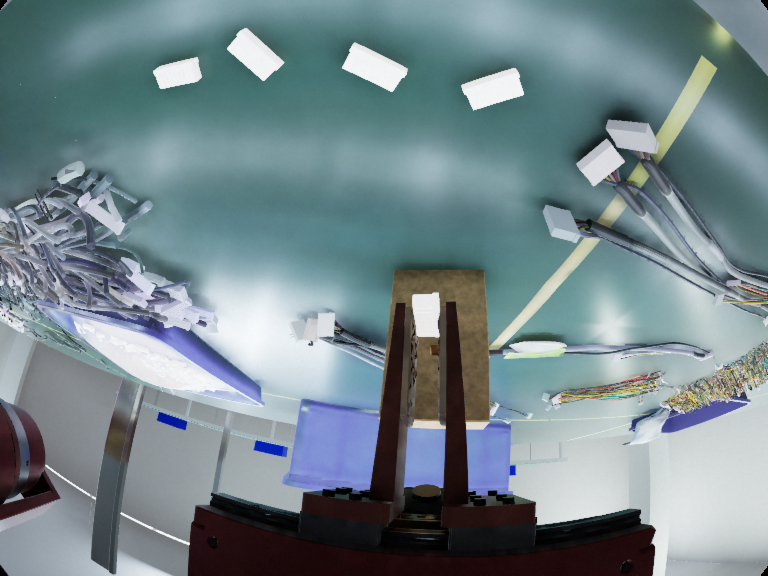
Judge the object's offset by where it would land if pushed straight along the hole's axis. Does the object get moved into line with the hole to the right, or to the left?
right

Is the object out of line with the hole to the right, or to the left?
left

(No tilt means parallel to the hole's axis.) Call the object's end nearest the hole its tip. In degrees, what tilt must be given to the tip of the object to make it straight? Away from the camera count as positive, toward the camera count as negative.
+12°

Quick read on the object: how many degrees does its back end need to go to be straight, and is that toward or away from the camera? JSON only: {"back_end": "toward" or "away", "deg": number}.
{"back_end": "toward", "deg": 12}

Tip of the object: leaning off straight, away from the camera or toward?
Toward

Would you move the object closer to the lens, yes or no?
No
